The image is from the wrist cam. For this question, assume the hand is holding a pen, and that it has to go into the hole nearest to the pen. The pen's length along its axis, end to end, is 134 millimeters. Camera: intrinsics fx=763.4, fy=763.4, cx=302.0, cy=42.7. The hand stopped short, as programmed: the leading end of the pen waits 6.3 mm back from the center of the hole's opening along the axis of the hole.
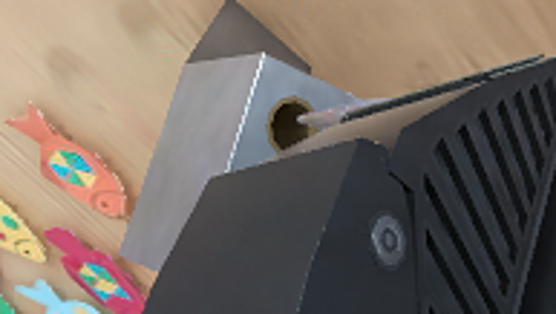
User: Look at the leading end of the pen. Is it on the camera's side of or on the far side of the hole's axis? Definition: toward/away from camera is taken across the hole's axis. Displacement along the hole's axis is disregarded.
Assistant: camera's side
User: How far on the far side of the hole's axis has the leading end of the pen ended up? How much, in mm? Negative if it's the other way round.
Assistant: -1.8
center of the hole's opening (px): [293, 127]
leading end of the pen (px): [301, 119]
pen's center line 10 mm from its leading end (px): [328, 118]
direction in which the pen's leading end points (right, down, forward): [-0.56, 0.10, 0.82]
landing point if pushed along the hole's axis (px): [286, 119]
